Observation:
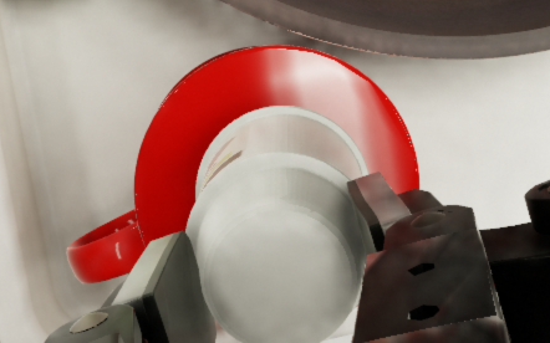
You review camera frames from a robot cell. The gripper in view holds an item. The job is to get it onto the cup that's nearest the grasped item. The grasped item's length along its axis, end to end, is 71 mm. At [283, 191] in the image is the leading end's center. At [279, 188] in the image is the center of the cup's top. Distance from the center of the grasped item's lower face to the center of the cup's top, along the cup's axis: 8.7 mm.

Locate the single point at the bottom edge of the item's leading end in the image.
[283, 275]
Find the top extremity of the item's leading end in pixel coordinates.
[283, 105]
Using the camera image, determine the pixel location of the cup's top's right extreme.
[421, 187]
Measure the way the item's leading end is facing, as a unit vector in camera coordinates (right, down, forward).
[0.00, -0.09, 1.00]
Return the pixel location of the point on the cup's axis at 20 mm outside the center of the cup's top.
[286, 197]
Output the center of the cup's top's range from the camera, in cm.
20.6 cm
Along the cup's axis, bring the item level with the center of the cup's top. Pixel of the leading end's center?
[280, 187]
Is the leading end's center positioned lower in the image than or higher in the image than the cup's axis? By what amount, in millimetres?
0.3 mm higher
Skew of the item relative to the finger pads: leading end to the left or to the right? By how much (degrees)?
1° right
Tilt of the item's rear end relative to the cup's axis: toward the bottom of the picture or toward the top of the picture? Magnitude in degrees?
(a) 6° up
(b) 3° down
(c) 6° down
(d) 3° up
c
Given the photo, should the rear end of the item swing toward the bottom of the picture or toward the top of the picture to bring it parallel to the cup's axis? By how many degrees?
6° up
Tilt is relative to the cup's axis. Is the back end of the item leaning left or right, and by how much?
Left, 6°
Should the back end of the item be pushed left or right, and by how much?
Right, 6°
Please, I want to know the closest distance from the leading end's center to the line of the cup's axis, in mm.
0.3
